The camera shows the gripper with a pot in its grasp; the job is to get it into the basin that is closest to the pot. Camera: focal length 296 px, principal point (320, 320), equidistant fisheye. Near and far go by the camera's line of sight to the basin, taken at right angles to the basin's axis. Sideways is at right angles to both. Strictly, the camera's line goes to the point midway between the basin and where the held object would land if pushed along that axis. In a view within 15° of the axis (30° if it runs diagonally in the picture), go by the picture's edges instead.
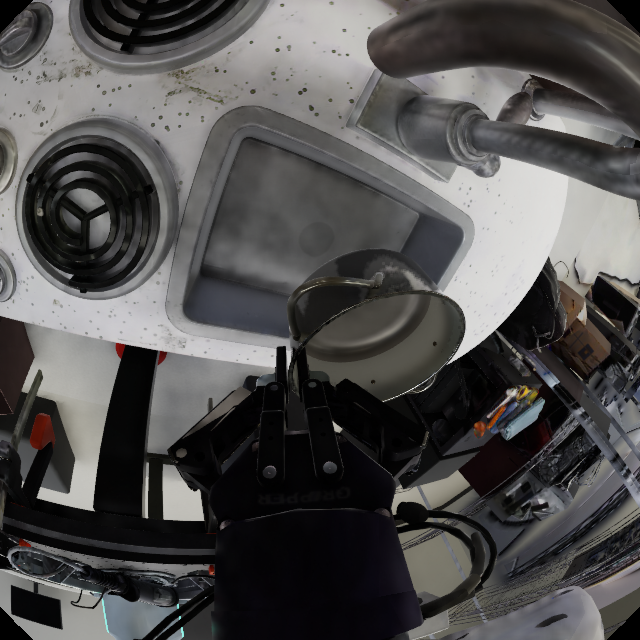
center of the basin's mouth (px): (338, 268)
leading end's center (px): (358, 303)
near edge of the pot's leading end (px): (327, 262)
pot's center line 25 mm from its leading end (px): (367, 325)
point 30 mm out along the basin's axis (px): (351, 286)
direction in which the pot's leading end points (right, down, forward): [-0.19, -0.71, 0.68]
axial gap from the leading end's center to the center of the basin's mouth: 20.8 mm
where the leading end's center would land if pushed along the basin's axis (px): (349, 290)
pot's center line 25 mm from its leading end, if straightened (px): (370, 321)
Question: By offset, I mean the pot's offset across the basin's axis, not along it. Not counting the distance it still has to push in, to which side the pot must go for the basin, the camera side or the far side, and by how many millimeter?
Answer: To the camera side, 26.2 mm.
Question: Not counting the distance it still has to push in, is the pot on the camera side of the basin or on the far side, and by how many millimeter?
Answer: On the far side, 26.2 mm.
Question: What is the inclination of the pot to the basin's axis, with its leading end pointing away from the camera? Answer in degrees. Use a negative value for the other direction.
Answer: -4
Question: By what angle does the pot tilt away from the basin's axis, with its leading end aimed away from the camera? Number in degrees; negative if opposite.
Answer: -4
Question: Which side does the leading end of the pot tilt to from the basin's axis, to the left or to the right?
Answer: right
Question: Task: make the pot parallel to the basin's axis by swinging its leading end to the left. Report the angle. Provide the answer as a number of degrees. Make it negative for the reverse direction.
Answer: 8
